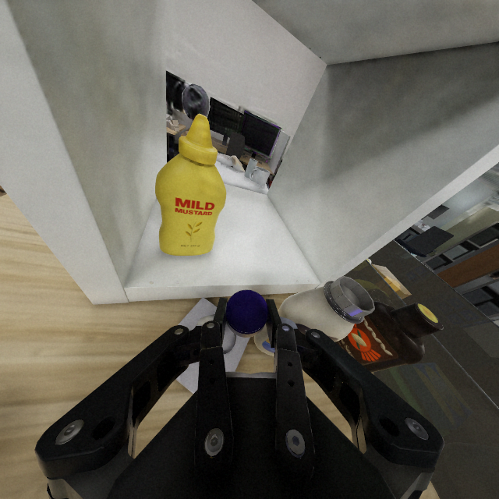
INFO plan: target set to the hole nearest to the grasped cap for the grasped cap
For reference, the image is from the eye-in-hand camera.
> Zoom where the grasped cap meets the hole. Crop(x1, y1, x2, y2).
crop(160, 280, 280, 400)
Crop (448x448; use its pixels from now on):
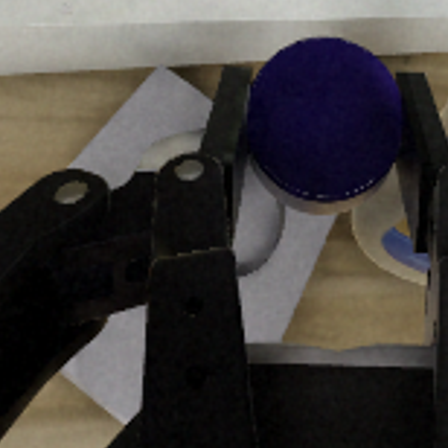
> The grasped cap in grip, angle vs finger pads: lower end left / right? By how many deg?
0 degrees
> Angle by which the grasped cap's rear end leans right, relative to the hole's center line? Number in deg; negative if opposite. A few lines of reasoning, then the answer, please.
Lower end at (322, 128)
10 mm back along its center line: (324, 115)
If it were straight, that would be at (335, 112)
The difference has a component of 10.6 px left
At about 3.78 px/mm, that's 10.6 / 3.78 = 2.8 mm
Its rear end leans asin(2.8 / 10) = 16° that way, so its lower end points right
=> -16
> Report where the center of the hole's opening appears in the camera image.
(231, 211)
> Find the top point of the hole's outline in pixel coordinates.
(238, 152)
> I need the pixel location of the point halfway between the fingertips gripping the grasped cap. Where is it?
(323, 98)
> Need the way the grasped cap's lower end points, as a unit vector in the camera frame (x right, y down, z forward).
[-0.07, 0.65, 0.76]
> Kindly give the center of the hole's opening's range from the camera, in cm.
23.5 cm
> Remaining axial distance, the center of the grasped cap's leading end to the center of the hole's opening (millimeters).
Can't tell exactly from this far: roughly 77 to 101 mm. A closer look would help.
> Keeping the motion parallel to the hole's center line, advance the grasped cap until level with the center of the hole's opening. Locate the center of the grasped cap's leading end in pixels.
(244, 218)
